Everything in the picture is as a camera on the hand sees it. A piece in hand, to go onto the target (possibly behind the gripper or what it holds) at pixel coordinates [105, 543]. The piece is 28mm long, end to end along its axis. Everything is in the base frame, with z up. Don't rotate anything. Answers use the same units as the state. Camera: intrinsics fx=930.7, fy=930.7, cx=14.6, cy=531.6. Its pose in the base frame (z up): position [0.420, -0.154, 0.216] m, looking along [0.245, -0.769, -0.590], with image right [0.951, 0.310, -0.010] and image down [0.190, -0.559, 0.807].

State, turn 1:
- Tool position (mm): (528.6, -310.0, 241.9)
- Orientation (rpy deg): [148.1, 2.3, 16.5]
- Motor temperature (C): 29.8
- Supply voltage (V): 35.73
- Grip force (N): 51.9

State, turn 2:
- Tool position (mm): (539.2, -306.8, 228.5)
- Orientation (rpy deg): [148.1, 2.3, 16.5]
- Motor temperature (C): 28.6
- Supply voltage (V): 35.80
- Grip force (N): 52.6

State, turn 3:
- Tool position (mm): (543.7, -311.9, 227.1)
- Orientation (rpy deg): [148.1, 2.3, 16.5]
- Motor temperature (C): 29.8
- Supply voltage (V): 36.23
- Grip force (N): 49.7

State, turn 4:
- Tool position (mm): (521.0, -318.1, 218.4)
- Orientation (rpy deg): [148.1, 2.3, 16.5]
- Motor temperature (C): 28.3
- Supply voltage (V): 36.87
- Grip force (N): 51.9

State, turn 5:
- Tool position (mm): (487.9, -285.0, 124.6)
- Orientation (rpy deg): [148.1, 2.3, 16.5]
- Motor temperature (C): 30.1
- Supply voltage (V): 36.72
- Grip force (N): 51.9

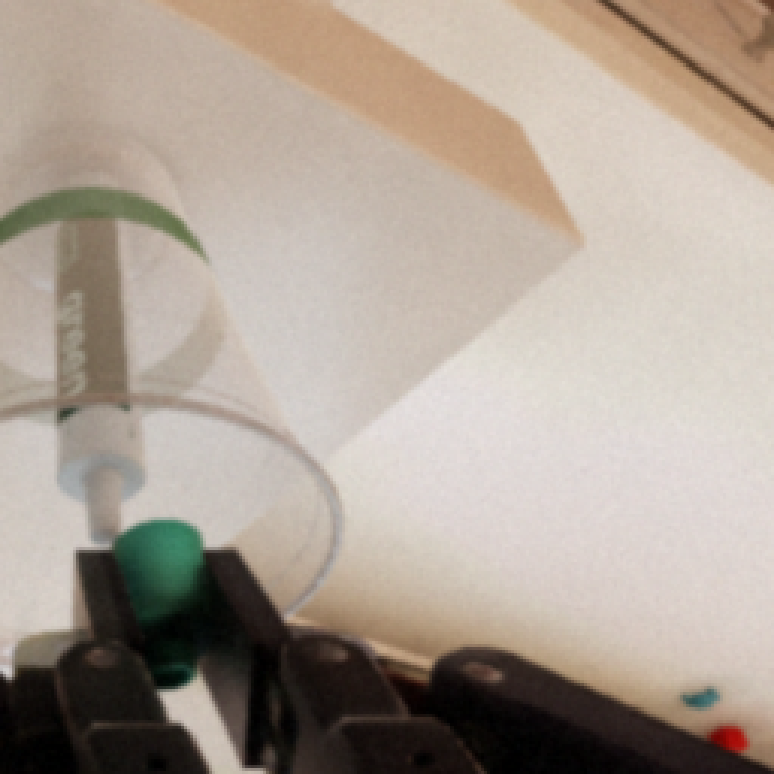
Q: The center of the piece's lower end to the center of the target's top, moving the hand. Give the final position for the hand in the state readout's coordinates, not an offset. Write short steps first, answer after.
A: Now at (487.9, -285.0, 124.6)
Move by (-7.3, -6.1, -2.9)
x: 487.9 - 7.3 = 480.6
y: -285.0 - 6.1 = -291.1
z: 124.6 - 2.9 = 121.7
So: (480.6, -291.1, 121.7)
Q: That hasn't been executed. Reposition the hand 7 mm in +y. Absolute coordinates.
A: (487.9, -278.0, 124.6)
